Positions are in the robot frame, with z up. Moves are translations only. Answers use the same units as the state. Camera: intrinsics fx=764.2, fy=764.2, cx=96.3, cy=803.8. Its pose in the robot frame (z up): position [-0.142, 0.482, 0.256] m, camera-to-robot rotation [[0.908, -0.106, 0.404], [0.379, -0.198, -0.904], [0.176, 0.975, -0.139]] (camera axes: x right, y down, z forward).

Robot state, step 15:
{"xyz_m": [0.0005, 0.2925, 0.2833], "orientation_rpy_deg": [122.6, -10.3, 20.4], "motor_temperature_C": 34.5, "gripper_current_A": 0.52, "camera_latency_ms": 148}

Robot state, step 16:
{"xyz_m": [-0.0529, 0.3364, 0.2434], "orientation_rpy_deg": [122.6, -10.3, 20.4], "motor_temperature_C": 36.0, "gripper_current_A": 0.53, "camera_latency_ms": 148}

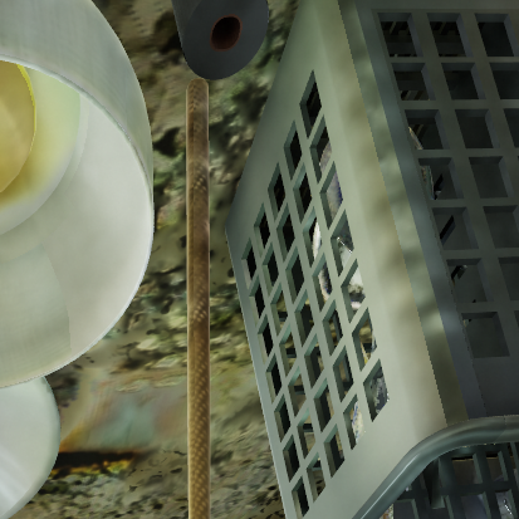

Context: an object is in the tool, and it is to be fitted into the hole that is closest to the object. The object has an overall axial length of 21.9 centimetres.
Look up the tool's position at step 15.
[0.0005, 0.2925, 0.2833]
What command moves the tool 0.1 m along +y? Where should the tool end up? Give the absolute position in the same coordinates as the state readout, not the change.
[-0.0529, 0.4364, 0.2434]
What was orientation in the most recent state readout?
[122.6, -10.3, 20.4]
